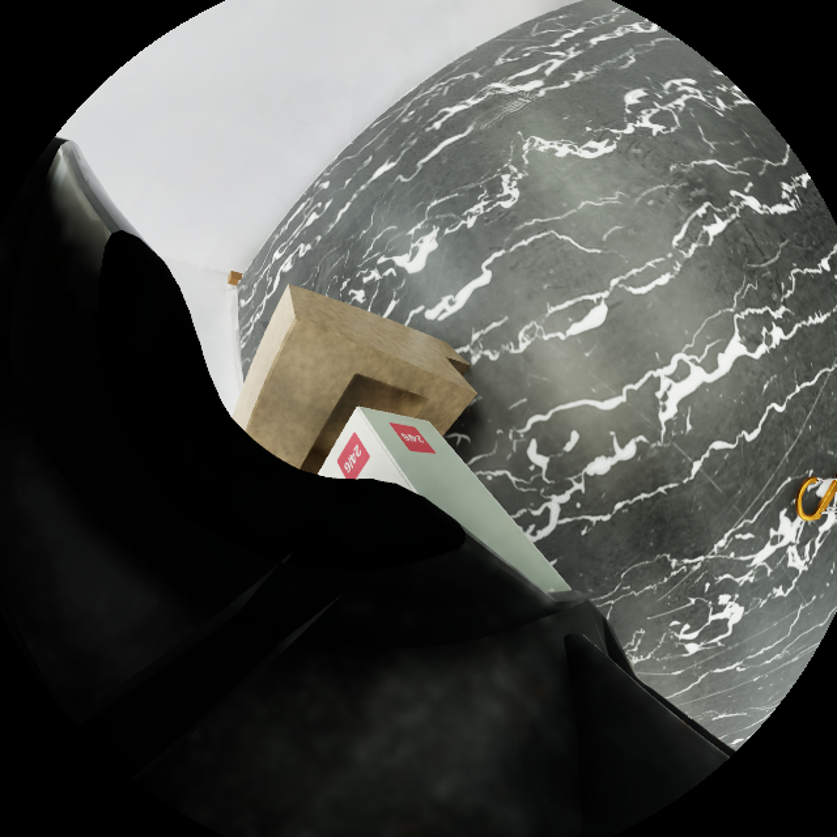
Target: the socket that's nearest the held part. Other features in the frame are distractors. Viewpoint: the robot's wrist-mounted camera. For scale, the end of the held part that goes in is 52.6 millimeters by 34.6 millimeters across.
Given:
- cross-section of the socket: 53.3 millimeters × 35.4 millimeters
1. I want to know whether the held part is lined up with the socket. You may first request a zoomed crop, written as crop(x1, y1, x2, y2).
crop(190, 320, 440, 570)
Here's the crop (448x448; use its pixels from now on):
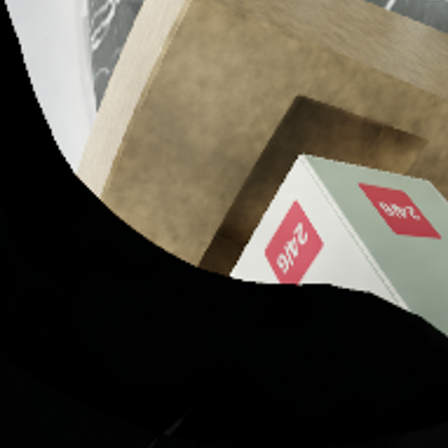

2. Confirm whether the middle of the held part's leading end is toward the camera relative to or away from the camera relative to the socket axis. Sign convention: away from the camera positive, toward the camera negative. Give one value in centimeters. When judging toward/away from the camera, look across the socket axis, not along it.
0.0

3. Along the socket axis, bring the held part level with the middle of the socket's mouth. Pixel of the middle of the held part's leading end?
(289, 218)

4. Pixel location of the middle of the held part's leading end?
(307, 264)

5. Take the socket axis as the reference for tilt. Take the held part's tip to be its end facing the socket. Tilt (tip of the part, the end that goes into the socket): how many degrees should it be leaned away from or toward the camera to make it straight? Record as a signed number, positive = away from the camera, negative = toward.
2°

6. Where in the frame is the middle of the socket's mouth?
(306, 211)

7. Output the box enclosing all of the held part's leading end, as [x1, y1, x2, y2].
[190, 150, 429, 345]

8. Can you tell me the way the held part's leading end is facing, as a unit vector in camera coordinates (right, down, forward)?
[-0.52, -0.62, 0.59]

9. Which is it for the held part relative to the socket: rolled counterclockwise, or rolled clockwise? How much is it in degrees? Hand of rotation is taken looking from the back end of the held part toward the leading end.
clockwise, 1 deg

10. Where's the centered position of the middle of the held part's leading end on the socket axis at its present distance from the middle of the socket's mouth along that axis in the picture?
(325, 256)
